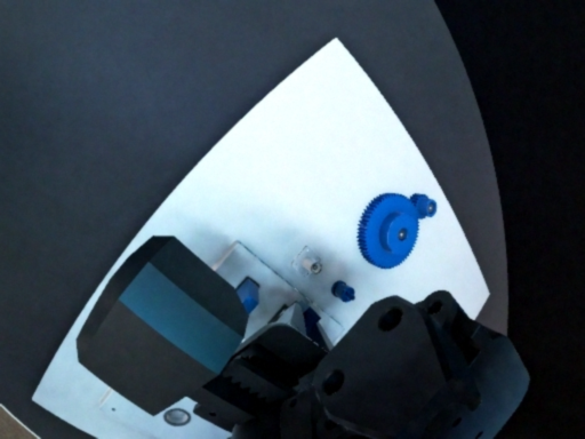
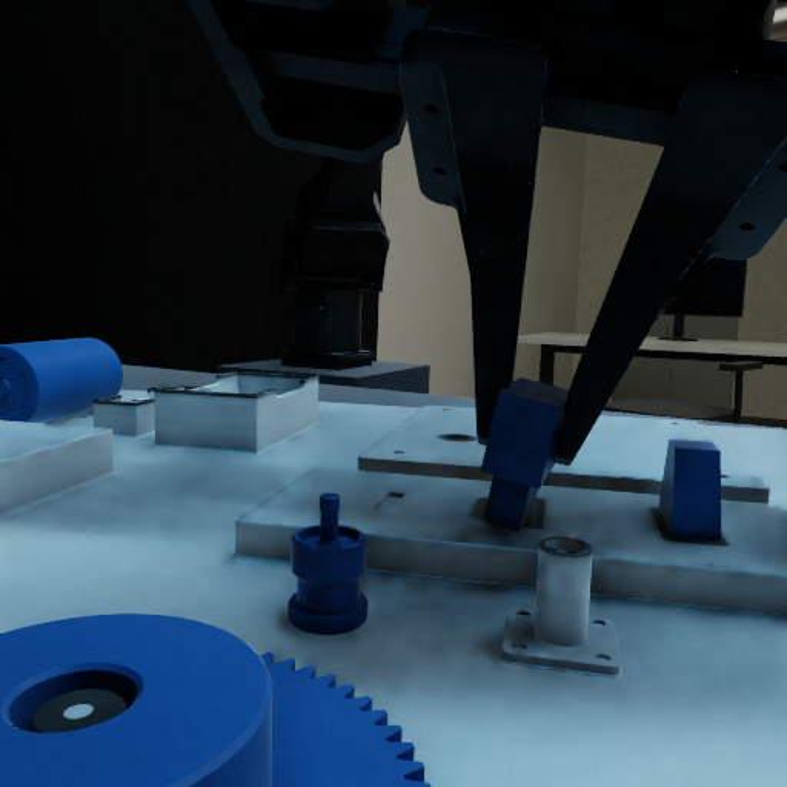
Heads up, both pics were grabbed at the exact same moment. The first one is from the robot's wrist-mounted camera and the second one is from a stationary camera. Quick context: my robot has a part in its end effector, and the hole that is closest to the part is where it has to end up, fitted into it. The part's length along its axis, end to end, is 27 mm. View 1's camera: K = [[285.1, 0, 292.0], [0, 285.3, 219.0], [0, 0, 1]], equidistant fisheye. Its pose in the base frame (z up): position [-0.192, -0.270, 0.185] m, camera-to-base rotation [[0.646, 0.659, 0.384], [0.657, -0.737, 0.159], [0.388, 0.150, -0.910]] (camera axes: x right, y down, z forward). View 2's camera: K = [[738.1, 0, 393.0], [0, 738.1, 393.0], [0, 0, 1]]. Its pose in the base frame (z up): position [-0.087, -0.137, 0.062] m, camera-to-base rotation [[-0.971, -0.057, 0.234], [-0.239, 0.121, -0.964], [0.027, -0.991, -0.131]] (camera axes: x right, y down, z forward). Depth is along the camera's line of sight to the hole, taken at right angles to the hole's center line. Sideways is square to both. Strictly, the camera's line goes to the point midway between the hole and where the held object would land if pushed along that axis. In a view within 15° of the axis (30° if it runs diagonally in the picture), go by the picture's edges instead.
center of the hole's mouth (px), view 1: [281, 321]
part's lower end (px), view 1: [291, 311]
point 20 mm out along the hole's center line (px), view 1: [292, 335]
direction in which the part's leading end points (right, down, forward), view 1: [-0.30, 0.01, 0.95]
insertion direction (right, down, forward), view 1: [-0.39, -0.15, 0.91]
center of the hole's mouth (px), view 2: [509, 509]
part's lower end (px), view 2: [508, 514]
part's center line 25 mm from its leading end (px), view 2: [536, 399]
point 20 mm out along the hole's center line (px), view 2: [513, 420]
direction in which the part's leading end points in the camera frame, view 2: [-0.19, 0.96, 0.22]
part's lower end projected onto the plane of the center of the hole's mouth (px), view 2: [507, 523]
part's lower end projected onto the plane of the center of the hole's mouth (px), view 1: [290, 310]
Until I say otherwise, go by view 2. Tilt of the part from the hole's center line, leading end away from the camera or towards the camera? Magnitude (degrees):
away, 4°
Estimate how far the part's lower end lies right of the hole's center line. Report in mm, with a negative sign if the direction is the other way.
-0.1
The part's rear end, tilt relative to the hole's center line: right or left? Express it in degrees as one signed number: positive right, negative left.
10
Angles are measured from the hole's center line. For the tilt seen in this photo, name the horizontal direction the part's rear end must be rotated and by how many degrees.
Left, 10°
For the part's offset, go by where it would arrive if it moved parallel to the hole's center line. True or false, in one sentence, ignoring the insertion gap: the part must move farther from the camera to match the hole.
True, it must move farther from the camera.
